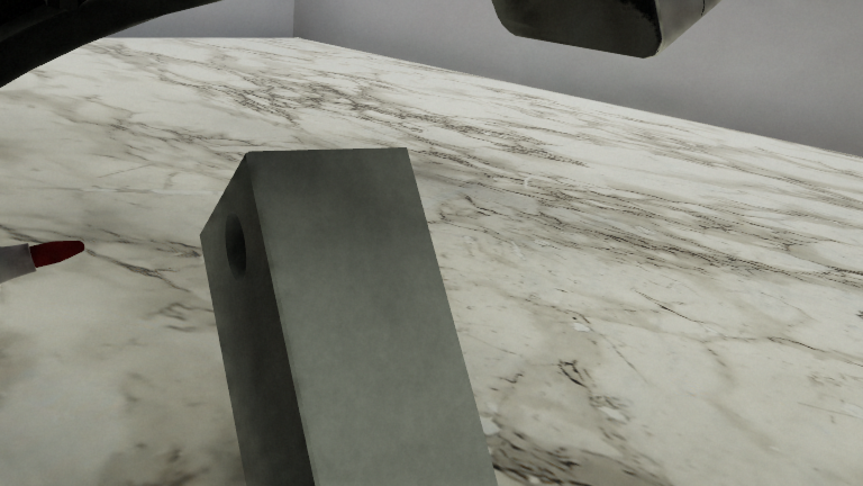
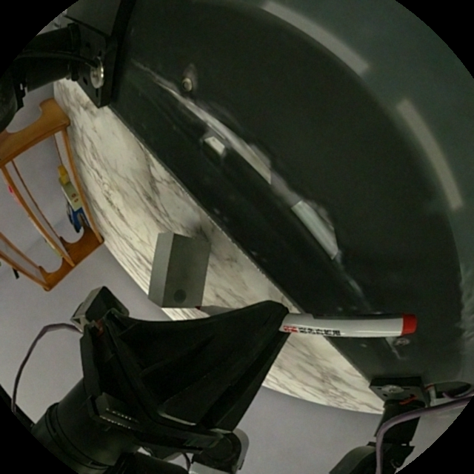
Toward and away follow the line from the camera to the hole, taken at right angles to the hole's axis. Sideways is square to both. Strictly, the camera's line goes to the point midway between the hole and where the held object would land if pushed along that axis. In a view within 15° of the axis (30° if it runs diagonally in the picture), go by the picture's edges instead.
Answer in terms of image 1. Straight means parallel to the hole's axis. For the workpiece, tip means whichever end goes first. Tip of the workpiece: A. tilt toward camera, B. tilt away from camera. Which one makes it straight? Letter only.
B
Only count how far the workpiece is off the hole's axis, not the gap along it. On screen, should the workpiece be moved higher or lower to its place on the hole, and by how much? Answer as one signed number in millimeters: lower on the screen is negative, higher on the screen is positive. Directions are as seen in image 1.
-2.8 mm
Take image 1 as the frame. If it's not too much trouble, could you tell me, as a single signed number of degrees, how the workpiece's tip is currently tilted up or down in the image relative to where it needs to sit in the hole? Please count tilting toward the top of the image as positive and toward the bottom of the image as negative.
+8.6°
